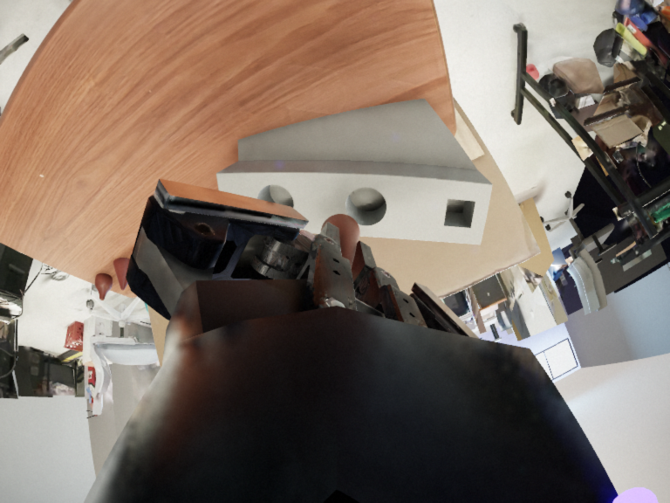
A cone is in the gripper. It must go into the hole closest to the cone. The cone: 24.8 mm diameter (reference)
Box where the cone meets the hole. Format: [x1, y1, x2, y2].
[280, 150, 420, 290]
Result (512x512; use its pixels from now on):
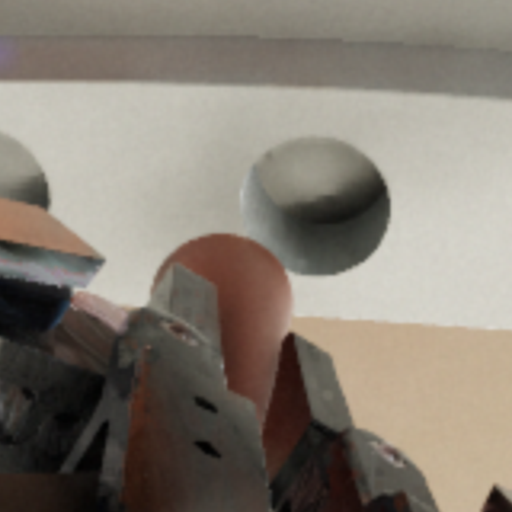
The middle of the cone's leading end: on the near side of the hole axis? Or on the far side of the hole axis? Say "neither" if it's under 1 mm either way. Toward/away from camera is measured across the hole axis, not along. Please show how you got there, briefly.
Leading end at [221, 303], hole at [315, 208]
Gap along the axis ≈ 33.9 mm
Pushed straight in, it lands at [246, 228]
Its miss has a component of 37.3 px to the far side
Scale that way ≈ 4.67 px/mm
Offset = 37.3 / 4.67 = 8.0 mm
Final answer: far side
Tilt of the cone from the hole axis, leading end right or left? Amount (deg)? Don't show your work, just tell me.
left, 7 degrees
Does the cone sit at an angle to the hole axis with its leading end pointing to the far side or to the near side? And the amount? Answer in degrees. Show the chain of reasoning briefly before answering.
Leading end at [221, 303]
30 mm back along its center line: [225, 357]
If it were straight, that would be at [192, 393]
The difference has a component of 40.0 px to the near side
At about 5.81 px/mm, that's 40.0 / 5.81 = 6.9 mm
Its back end leans asin(6.9 / 30) = 13° that way, so its leading end points to the far side
Final answer: far side, 13 degrees
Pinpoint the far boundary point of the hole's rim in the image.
[297, 274]
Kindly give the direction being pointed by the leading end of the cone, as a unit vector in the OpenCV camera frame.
[0.00, -0.32, 0.95]
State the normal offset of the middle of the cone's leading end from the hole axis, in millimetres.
14.5 mm
